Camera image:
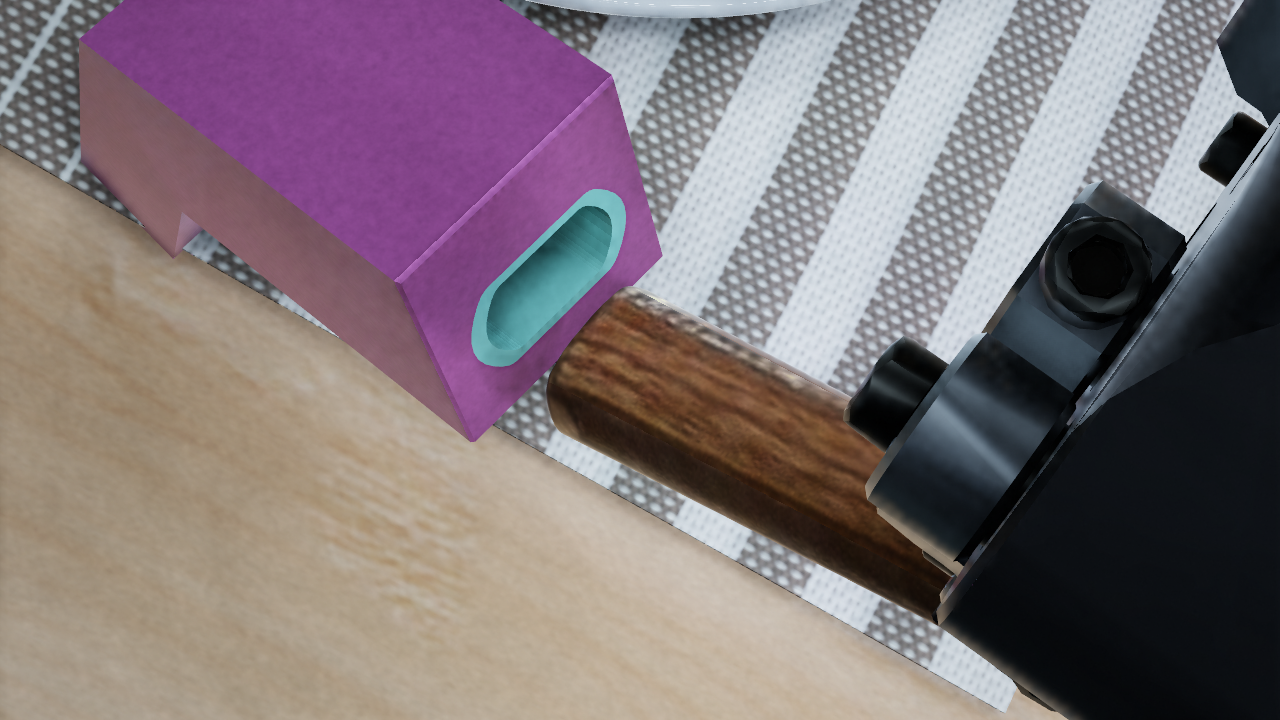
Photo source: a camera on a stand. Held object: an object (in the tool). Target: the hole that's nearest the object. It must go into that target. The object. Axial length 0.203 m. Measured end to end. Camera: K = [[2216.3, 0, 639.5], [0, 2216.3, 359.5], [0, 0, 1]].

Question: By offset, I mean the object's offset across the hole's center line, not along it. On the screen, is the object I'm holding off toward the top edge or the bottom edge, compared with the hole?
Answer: bottom
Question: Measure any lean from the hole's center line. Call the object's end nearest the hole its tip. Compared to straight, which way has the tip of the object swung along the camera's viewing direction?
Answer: Away from the camera
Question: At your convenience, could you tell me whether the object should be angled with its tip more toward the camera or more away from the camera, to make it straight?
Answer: Toward
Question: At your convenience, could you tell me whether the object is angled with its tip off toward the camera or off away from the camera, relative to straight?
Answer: Away
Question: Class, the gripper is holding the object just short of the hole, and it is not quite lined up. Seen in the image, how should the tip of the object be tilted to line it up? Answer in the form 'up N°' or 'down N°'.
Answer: up 8°
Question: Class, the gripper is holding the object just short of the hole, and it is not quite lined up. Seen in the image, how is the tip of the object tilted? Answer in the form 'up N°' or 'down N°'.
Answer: down 8°
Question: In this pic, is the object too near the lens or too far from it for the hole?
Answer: Too far
